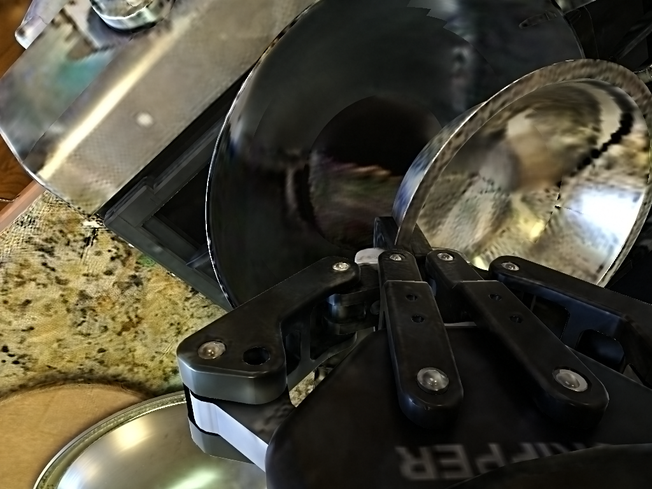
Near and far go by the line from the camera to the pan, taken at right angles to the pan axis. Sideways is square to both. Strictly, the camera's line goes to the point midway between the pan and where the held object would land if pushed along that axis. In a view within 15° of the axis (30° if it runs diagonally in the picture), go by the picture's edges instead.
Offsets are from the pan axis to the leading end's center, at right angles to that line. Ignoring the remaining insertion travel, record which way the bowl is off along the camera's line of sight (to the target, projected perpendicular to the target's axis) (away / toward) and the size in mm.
Toward, 14.9 mm

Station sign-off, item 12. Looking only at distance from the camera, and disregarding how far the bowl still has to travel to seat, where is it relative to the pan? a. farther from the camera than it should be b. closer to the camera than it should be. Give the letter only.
b

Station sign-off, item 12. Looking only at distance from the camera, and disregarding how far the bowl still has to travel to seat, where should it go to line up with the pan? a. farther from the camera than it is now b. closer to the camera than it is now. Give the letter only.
a

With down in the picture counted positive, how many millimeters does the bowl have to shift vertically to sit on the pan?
17.0 mm

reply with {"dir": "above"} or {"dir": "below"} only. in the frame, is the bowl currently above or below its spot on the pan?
{"dir": "above"}
